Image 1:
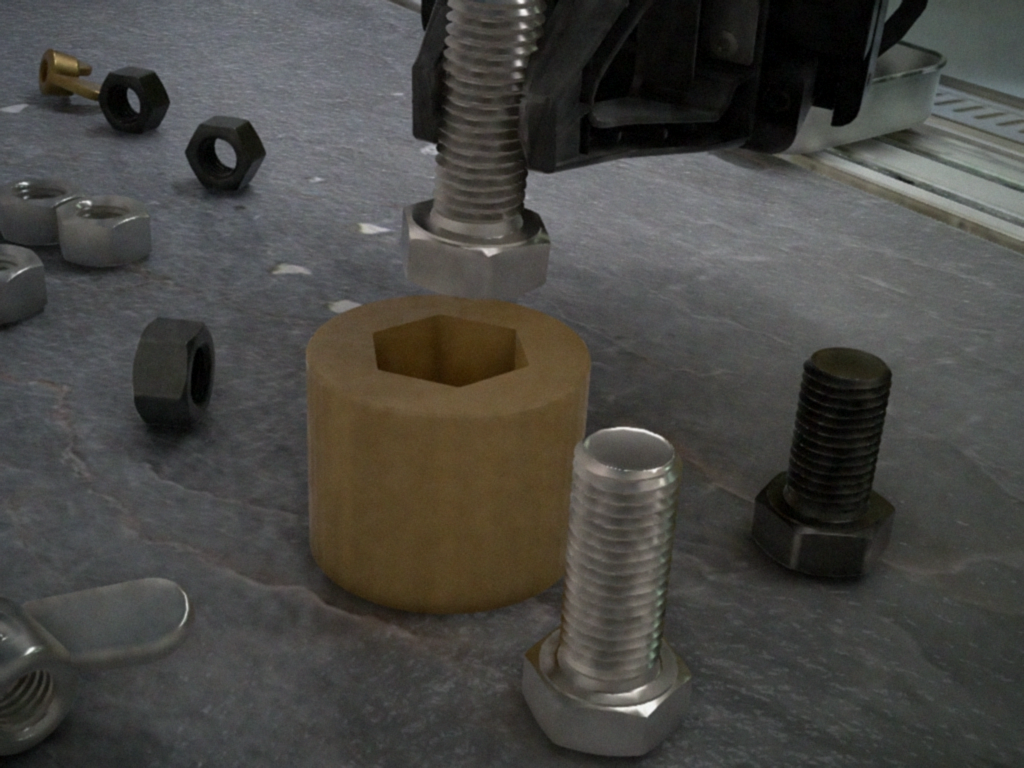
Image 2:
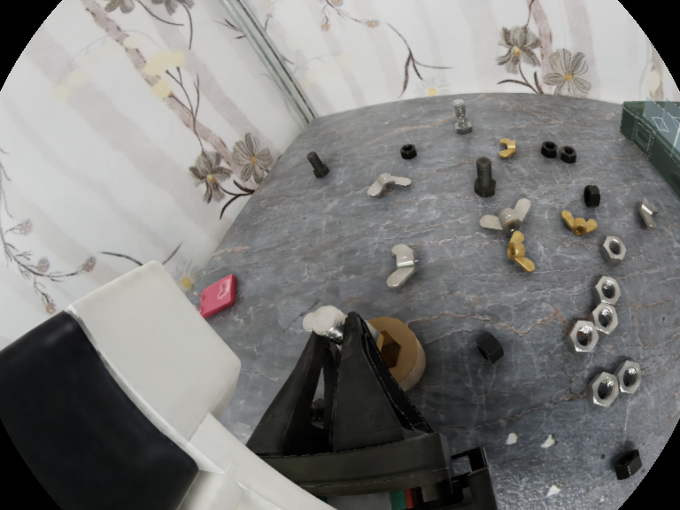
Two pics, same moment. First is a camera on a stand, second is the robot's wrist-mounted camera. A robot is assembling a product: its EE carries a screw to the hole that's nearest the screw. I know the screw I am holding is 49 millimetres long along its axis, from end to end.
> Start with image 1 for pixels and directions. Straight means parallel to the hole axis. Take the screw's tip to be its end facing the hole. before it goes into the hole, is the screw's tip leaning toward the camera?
no
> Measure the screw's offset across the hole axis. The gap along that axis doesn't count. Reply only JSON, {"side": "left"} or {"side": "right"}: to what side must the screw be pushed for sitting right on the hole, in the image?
{"side": "left"}
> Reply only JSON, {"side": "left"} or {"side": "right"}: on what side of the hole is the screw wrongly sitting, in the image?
{"side": "right"}
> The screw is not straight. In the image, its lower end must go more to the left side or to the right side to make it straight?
right
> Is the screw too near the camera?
Yes
